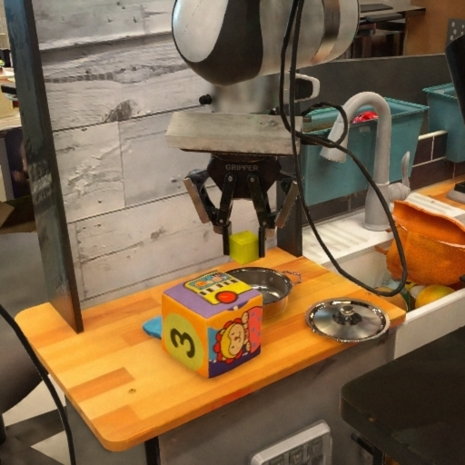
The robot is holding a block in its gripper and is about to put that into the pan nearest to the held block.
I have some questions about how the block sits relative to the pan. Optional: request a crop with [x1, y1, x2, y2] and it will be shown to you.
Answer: [170, 160, 330, 320]
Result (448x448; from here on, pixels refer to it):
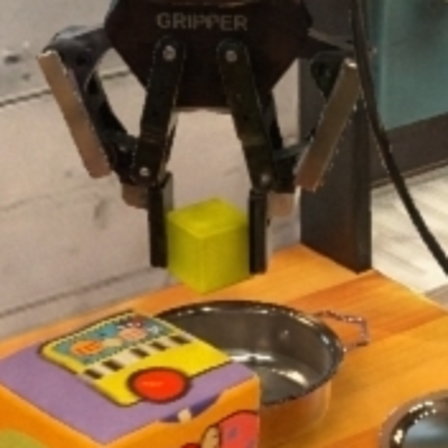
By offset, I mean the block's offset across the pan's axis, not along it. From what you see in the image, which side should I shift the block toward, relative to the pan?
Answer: The right
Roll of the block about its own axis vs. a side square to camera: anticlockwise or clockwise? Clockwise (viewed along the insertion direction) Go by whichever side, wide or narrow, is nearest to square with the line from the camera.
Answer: anticlockwise
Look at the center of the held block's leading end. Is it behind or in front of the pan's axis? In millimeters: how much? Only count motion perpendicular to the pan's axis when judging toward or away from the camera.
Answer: Can't tell exactly from this view: probably between 12 mm in front and 1 mm in front. A closer look or another angle would help.
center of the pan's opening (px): (229, 350)
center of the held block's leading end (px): (211, 275)
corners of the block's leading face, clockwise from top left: (164, 272), (219, 254), (257, 278), (201, 297)
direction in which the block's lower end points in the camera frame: [0.03, 0.91, 0.42]
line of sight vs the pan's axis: 62°
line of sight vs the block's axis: 63°
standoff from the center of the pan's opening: 40 mm
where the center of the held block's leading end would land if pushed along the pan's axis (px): (213, 356)
